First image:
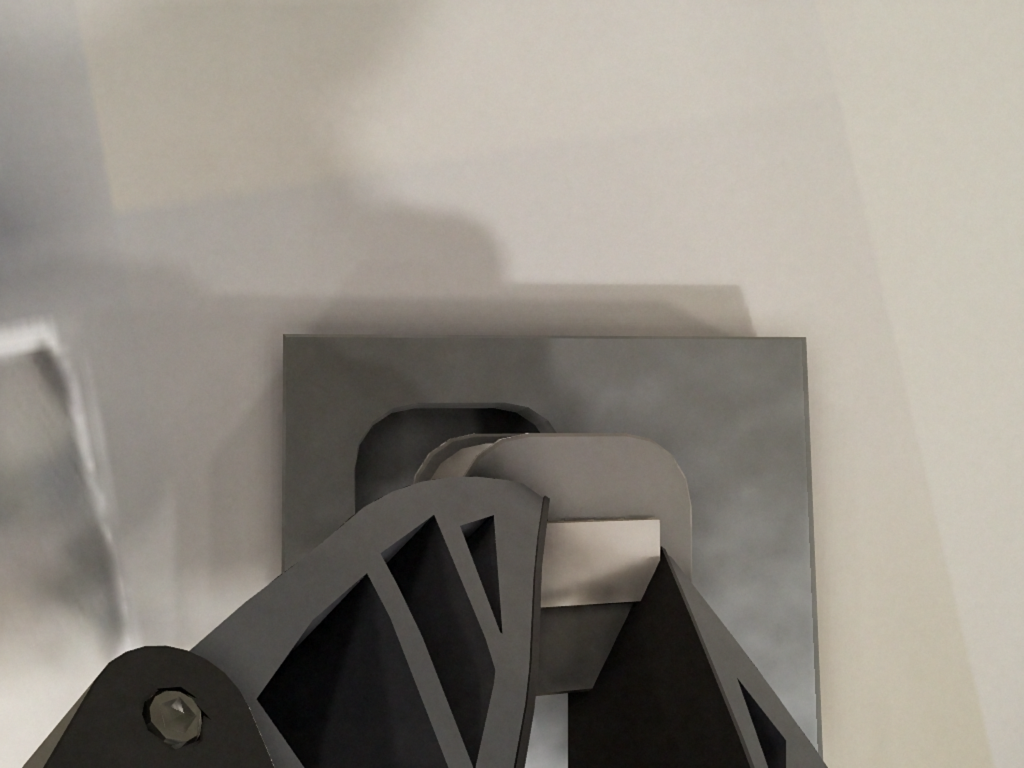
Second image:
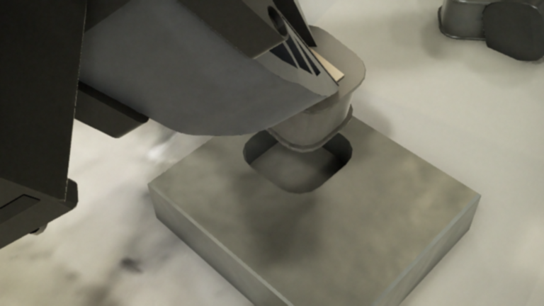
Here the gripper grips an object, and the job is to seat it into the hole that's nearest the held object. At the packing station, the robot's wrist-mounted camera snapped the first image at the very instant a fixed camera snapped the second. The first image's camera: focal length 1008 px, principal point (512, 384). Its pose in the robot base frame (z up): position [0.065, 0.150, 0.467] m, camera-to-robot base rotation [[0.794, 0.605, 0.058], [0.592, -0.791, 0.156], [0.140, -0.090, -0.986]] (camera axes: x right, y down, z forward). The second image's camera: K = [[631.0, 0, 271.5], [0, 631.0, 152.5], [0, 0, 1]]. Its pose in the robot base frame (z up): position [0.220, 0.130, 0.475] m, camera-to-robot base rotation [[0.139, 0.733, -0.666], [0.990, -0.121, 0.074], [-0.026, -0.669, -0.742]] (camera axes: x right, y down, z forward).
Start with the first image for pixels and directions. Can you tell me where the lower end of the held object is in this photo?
(515, 543)

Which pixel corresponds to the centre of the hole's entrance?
(462, 509)

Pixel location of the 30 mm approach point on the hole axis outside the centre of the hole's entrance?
(485, 518)

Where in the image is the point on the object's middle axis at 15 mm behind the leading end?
(561, 556)

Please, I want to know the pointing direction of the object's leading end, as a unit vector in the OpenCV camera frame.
[-0.33, 0.05, 0.94]

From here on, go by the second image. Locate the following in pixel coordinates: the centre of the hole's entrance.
(297, 150)

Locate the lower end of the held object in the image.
(300, 109)

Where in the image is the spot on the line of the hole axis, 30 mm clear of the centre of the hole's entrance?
(297, 83)

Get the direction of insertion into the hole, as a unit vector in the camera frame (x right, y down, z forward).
[0.03, 0.67, 0.74]

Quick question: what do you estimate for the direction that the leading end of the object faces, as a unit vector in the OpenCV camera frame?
[-0.09, 0.53, 0.84]

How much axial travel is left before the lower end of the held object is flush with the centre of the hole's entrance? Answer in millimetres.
24.6 mm

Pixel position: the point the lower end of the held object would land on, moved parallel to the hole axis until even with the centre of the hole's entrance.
(300, 162)

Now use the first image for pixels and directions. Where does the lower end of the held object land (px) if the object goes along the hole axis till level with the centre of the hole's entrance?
(491, 532)

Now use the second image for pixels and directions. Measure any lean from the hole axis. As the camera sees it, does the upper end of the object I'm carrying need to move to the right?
No

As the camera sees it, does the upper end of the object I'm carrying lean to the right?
Yes

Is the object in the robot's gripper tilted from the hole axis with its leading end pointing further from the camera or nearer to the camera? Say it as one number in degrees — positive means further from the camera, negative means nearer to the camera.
9

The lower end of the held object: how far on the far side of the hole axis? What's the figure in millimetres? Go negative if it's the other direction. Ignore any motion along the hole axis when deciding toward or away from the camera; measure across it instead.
-5.4

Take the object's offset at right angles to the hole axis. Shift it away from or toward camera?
Away
